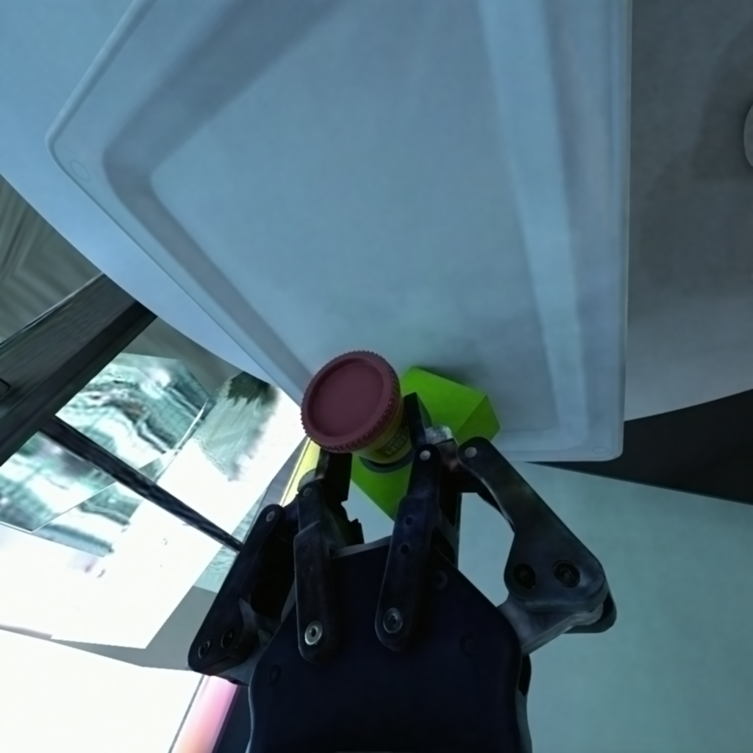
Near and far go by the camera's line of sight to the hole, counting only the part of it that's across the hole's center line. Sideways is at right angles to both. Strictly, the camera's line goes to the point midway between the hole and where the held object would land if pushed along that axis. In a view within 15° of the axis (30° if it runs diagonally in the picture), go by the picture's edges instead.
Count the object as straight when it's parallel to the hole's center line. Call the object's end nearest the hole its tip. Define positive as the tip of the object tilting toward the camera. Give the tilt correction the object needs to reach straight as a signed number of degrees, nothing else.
11.1
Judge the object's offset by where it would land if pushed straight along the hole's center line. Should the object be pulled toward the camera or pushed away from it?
pushed
